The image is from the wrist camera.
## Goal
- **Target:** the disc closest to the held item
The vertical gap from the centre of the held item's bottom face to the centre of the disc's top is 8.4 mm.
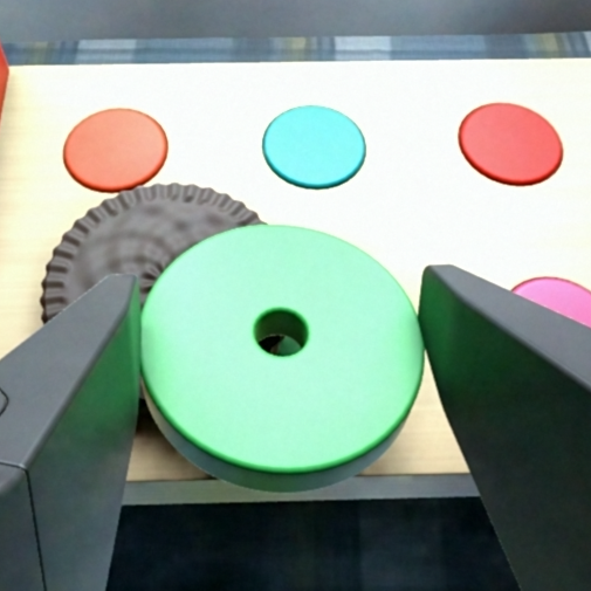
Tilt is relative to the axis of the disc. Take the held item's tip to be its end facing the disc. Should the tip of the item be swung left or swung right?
It should be swung right.
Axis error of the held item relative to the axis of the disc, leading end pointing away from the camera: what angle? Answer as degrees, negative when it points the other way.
-10
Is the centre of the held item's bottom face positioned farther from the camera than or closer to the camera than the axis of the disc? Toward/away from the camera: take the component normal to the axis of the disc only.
closer
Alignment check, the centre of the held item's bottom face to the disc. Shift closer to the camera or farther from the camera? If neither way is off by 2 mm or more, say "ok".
farther
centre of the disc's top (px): (166, 283)
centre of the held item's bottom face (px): (278, 358)
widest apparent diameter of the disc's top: 250 px
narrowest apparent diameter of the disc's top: 222 px
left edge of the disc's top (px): (40, 290)
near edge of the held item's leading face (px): (294, 494)
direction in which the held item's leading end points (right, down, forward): [-0.03, 0.66, 0.75]
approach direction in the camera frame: [-0.01, 0.52, 0.85]
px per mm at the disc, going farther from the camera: 5.0
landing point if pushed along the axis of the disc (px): (275, 376)
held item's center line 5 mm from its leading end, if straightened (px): (279, 346)
